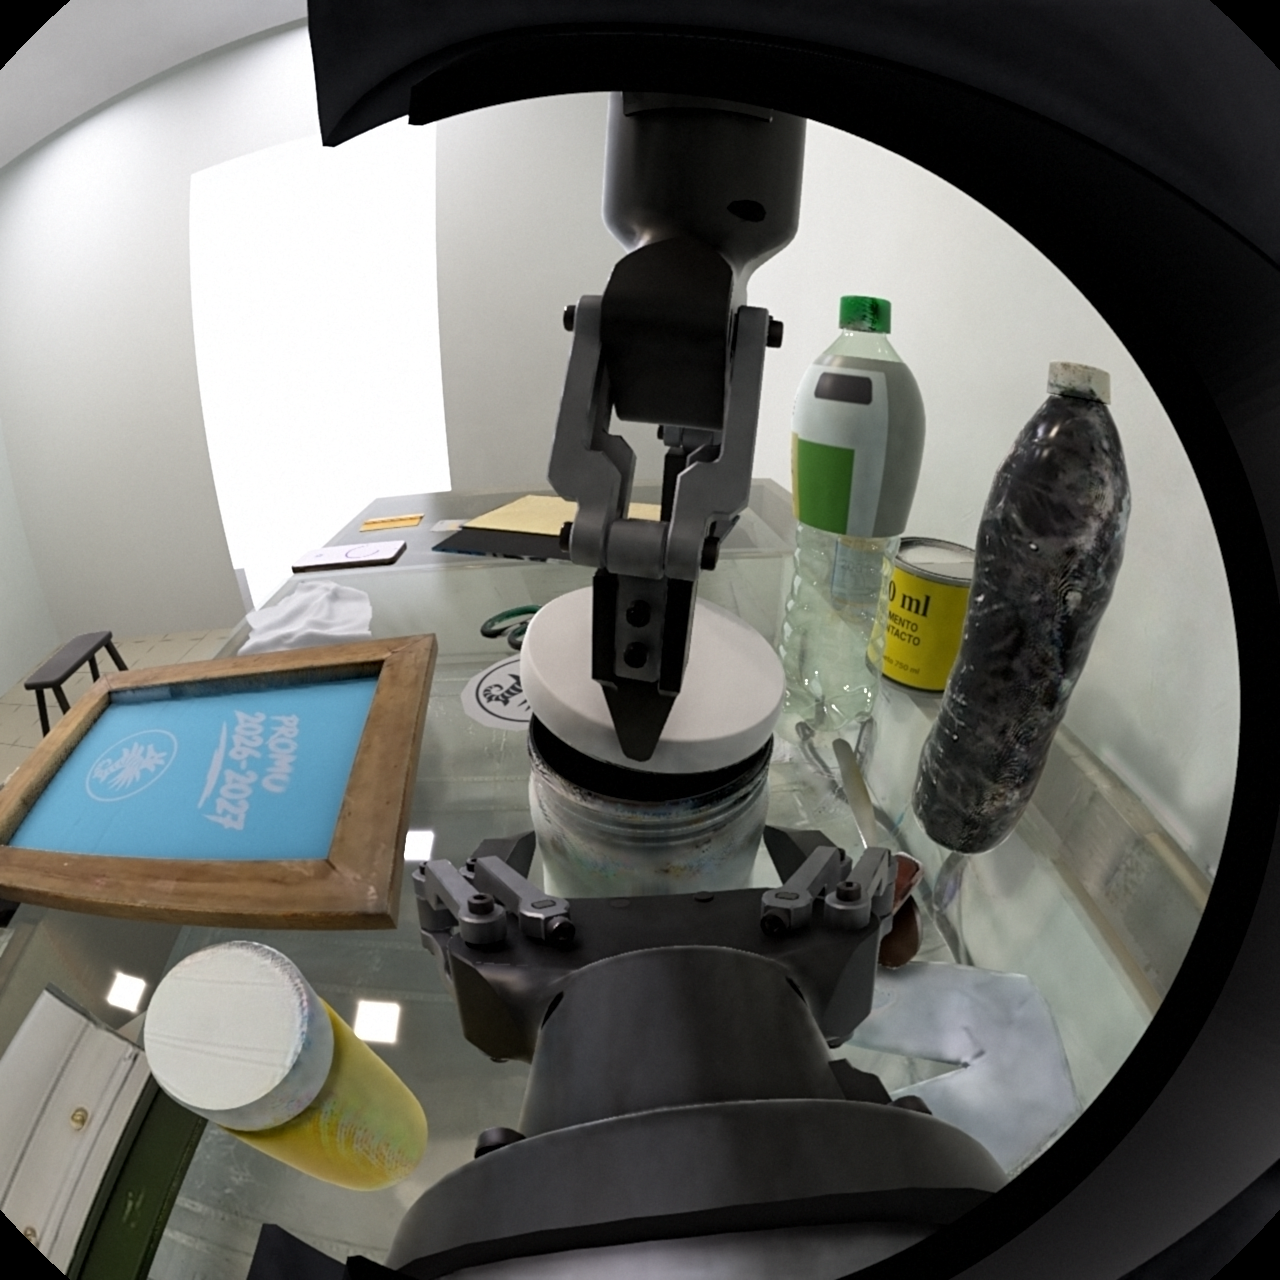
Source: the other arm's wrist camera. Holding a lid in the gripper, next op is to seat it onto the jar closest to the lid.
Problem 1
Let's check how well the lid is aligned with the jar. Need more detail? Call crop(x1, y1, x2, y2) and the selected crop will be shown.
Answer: crop(440, 470, 880, 910)
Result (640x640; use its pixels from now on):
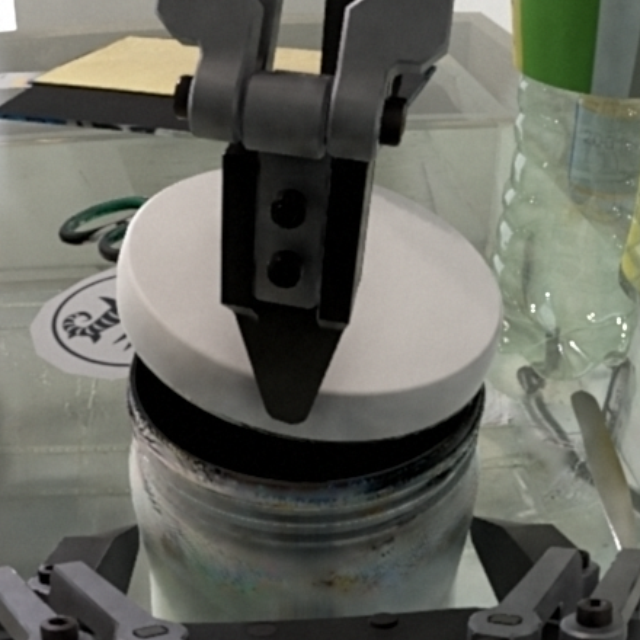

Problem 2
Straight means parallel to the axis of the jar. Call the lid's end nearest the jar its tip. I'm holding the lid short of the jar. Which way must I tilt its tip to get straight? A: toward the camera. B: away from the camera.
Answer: A

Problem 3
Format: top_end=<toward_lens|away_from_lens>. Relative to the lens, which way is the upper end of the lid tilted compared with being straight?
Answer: top_end=toward_lens

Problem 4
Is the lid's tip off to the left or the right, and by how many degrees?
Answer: The left, 10°

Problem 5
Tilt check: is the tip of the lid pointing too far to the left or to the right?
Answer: left
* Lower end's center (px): [308, 303]
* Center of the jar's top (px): [305, 362]
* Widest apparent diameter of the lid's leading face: 380 px
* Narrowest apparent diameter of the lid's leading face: 232 px
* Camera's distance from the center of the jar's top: 20.6 cm
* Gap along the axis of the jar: 16.1 mm
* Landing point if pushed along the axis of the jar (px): [307, 360]
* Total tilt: 12°
